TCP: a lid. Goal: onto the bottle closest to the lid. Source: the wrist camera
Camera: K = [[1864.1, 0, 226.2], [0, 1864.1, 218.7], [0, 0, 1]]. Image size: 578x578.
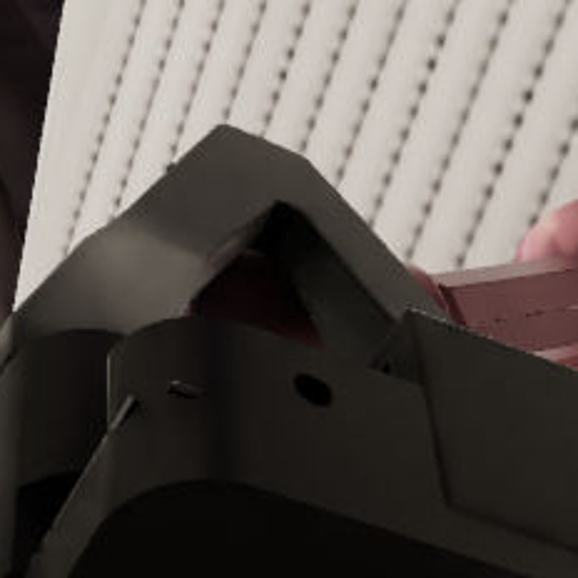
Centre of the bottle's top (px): [424, 330]
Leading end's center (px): [406, 334]
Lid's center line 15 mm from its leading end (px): [298, 322]
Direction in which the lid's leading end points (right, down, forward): [0.83, 0.12, 0.55]
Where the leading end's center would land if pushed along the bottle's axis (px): [425, 331]
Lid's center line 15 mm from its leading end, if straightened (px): [316, 350]

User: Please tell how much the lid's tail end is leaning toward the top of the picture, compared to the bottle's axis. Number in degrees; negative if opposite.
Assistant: 12

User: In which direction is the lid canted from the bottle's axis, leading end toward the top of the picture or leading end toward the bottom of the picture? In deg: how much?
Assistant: 12 degrees down

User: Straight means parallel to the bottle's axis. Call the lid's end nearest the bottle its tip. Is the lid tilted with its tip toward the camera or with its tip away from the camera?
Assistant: It's tilted 10° with its tip toward the camera.
